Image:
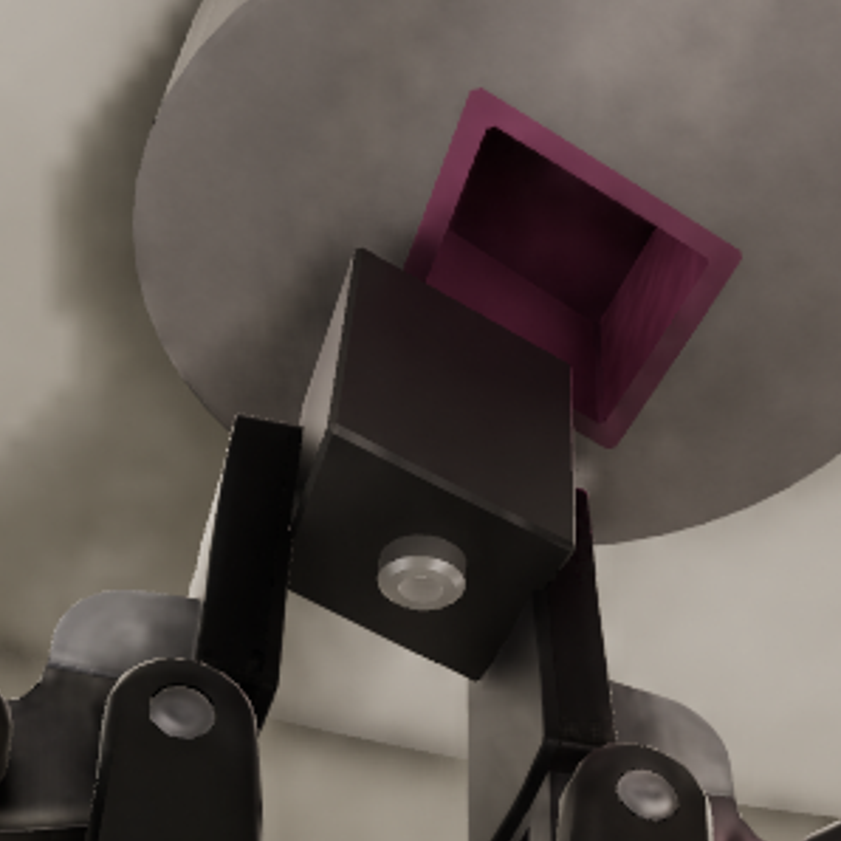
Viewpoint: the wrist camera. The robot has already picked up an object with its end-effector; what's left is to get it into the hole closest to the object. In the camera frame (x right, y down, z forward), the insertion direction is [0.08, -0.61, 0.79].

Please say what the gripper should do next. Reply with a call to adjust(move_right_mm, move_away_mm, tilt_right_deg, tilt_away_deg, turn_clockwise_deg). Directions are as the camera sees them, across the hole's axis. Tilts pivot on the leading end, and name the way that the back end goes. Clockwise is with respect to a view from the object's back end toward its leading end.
adjust(12.6, -10.3, 0, 1, 0)
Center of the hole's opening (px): (551, 288)
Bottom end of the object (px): (427, 385)
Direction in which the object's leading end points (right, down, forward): [0.08, -0.60, 0.79]
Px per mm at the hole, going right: 9.7
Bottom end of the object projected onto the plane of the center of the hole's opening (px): (429, 357)
